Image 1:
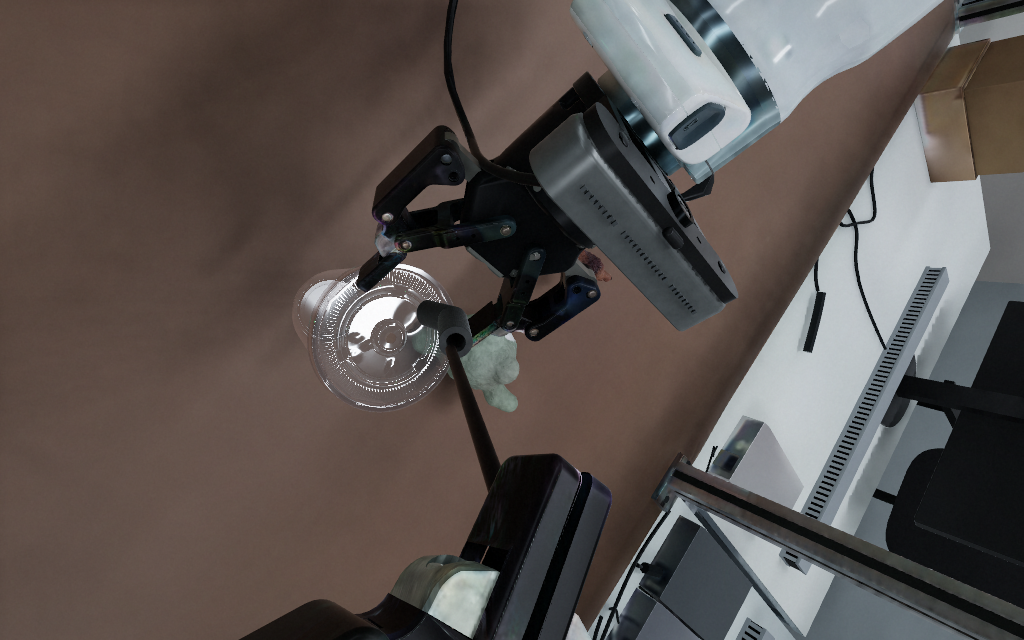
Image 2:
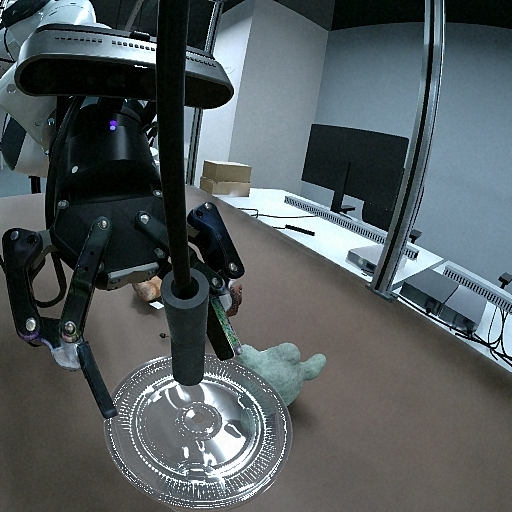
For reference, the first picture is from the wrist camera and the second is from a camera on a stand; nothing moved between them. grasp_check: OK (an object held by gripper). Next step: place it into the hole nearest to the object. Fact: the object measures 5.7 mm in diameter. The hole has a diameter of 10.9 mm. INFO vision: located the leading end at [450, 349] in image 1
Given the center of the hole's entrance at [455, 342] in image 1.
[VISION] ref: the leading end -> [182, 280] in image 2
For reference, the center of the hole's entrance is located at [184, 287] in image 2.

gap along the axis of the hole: 9.3 mm
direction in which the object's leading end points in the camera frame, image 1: [-0.20, -0.21, 0.96]
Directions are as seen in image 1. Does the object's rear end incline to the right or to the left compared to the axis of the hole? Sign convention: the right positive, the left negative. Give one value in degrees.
3
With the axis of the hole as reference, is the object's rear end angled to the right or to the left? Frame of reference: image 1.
right
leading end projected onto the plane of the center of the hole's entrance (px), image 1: [450, 344]
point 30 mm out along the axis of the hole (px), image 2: [182, 230]
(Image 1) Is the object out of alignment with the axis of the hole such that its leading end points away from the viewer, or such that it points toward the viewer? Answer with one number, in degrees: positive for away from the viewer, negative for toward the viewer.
4
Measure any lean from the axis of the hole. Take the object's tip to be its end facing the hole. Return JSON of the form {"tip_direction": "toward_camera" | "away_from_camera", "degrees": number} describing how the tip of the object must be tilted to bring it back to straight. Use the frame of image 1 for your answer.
{"tip_direction": "toward_camera", "degrees": 4}
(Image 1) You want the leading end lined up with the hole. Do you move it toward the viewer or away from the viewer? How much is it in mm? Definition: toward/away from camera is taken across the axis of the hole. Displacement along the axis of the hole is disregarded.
toward, 0.4 mm
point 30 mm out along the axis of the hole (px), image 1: [458, 361]
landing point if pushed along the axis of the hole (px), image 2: [183, 294]
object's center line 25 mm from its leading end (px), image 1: [455, 363]
